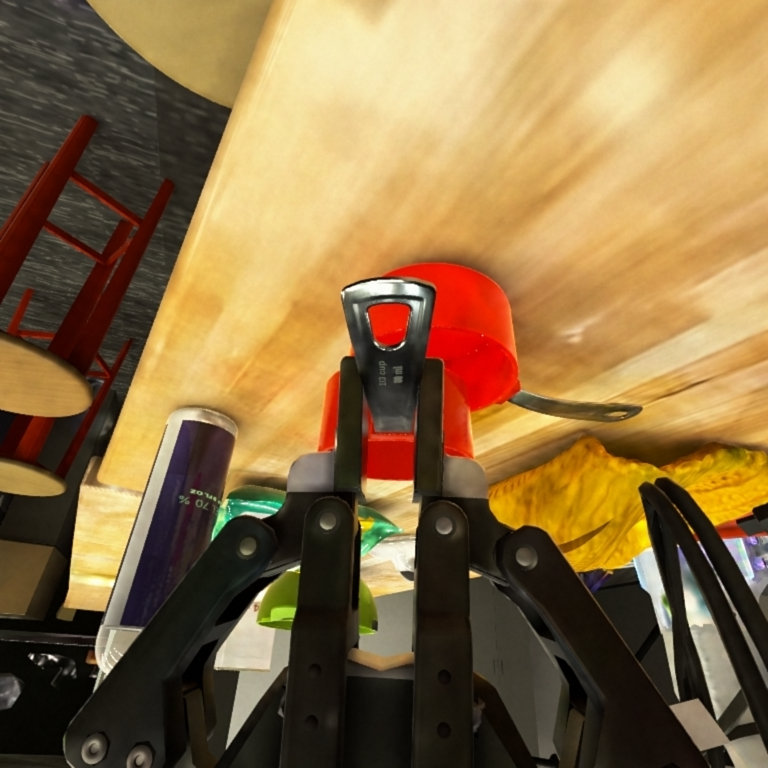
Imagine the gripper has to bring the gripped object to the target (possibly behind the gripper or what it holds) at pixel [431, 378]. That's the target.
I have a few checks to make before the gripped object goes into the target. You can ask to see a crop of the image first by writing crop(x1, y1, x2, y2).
crop(150, 180, 610, 640)
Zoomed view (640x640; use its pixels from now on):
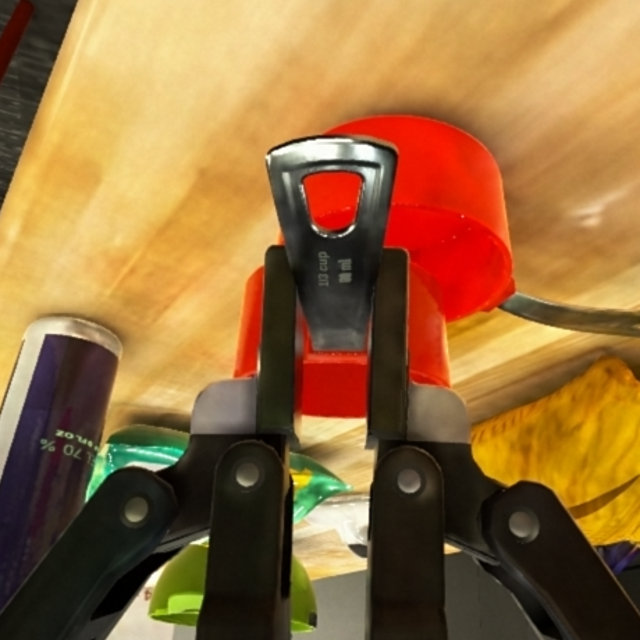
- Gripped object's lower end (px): (342, 290)
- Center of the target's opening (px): (391, 276)
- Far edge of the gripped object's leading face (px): (344, 325)
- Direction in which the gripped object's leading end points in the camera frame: [0.03, -0.91, 0.41]
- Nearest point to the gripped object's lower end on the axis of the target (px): (391, 292)
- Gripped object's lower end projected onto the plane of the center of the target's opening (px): (343, 274)
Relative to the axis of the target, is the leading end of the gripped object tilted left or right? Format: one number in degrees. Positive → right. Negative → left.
-1
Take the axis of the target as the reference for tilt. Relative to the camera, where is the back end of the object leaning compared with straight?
Away from the camera
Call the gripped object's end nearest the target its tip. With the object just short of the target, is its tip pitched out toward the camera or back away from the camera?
Out toward the camera
